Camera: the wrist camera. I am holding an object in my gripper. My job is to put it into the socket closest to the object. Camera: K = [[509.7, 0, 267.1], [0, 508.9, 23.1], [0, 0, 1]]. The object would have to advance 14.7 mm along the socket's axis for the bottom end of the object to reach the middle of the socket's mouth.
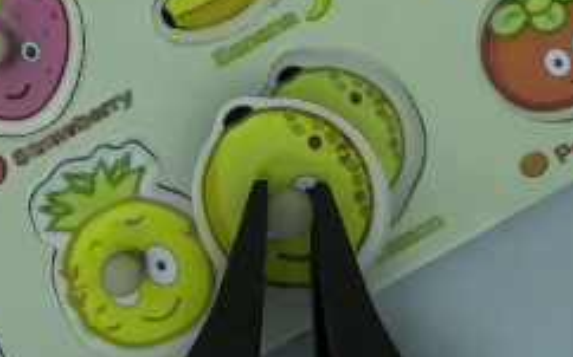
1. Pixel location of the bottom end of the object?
(289, 197)

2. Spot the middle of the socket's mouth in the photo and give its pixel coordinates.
(336, 142)

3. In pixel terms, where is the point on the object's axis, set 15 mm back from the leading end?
(291, 215)

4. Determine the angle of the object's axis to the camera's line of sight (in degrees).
15°

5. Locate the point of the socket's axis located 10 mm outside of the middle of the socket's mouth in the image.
(340, 151)

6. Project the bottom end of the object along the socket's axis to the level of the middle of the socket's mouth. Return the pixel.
(288, 179)

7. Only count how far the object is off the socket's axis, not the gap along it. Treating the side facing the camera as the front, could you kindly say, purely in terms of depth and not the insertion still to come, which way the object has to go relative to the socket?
Toward the front

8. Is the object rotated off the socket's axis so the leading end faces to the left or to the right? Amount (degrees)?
Left, 1°

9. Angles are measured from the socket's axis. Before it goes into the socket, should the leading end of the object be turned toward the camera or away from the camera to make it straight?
toward

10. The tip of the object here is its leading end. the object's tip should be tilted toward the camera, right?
yes

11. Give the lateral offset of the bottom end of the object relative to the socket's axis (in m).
0.017 m
